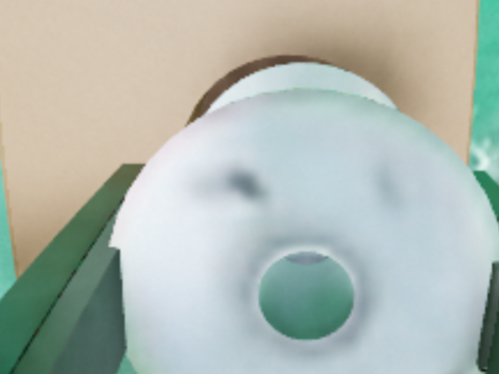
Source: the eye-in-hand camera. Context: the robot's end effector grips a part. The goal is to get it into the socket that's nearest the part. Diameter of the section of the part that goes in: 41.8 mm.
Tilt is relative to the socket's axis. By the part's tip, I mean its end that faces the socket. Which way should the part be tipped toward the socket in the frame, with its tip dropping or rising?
rising
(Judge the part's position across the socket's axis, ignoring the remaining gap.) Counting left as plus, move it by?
2 mm
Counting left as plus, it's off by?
-2 mm
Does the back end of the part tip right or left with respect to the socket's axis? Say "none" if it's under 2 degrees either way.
none
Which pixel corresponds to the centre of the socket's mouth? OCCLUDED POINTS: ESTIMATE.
[289, 165]
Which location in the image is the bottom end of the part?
[303, 180]
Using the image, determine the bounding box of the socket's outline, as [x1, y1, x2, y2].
[180, 55, 399, 267]
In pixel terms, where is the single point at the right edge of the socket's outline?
[399, 167]
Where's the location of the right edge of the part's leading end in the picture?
[420, 183]
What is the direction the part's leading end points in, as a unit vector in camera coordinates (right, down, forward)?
[0.04, -0.34, 0.94]
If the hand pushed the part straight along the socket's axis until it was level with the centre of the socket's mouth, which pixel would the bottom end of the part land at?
[301, 164]
